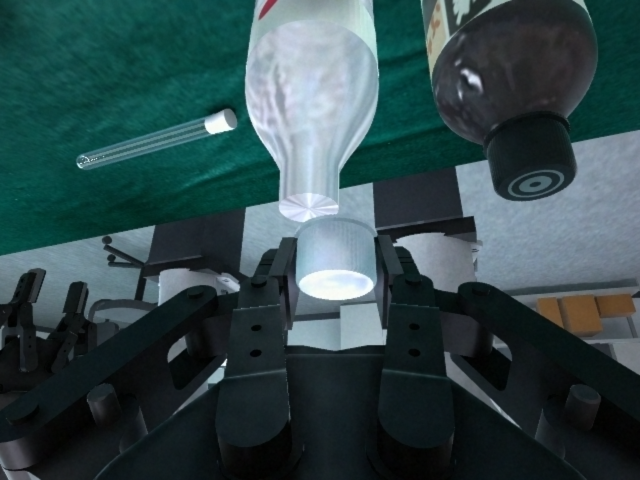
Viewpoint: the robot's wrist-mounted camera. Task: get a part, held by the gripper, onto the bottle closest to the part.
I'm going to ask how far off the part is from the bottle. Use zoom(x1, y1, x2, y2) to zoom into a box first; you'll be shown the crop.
zoom(220, 140, 400, 320)
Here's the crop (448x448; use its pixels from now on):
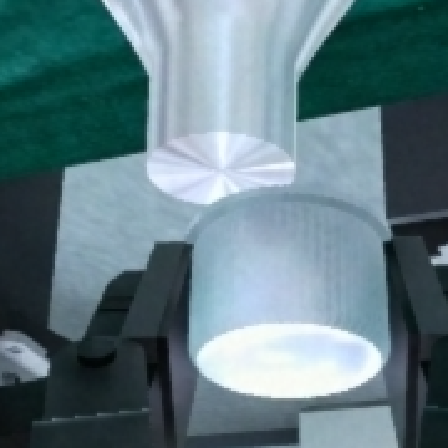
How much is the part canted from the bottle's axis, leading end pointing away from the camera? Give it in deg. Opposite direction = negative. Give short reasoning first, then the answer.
Leading end at [288, 242]
20 mm back along its center line: [288, 351]
If it were straight, that would be at [288, 357]
The difference has a component of 4.5 px towards the camera
At about 1.88 px/mm, that's 4.5 / 1.88 = 2.4 mm
Its rear end leans asin(2.4 / 20) = 7° that way, so its leading end points away from the camera
Final answer: 7
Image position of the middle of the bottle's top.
[221, 172]
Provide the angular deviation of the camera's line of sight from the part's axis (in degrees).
59 degrees
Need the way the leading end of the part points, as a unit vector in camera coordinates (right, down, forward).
[0.02, -0.86, 0.51]
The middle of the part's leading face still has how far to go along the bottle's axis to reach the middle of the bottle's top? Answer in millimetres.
13.5 mm
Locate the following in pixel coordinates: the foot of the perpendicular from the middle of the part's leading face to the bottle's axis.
[219, 243]
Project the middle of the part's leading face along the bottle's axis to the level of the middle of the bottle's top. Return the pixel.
[287, 172]
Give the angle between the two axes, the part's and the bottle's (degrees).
7 degrees
